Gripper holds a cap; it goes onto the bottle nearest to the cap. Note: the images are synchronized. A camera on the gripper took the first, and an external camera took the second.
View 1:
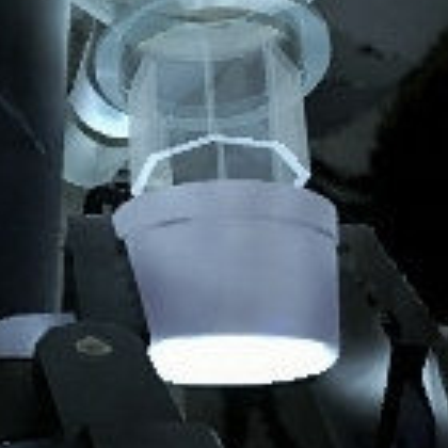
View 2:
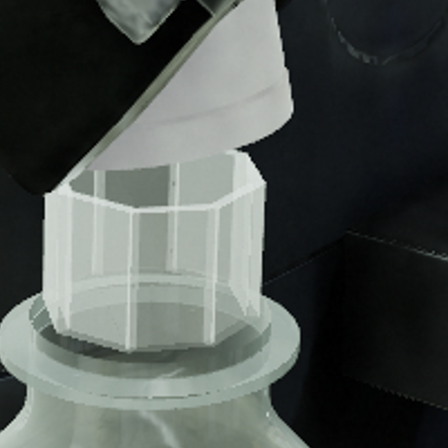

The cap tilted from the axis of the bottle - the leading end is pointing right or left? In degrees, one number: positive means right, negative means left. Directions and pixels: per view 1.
2
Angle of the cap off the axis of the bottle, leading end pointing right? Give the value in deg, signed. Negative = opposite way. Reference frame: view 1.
2
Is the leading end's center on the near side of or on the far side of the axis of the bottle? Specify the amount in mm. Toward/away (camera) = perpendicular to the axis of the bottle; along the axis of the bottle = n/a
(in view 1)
0 mm
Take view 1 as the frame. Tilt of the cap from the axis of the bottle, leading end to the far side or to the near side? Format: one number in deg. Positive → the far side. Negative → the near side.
-11
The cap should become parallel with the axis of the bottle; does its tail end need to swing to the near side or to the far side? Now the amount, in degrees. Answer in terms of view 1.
11° to the near side
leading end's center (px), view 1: (223, 217)
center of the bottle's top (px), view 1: (219, 184)
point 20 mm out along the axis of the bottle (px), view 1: (228, 318)
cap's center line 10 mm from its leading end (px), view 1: (224, 290)
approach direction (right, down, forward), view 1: [0.02, -0.89, 0.45]
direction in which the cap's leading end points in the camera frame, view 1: [0.02, -0.96, 0.27]
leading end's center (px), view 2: (159, 128)
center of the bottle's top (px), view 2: (155, 172)
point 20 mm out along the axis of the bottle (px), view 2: (160, 3)
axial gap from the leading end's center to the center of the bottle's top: 5 mm
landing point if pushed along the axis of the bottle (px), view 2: (158, 173)
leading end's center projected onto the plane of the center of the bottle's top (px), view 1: (220, 182)
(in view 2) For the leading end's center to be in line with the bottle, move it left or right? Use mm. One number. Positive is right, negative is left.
0
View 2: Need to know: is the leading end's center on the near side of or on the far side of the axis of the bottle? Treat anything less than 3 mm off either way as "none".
none
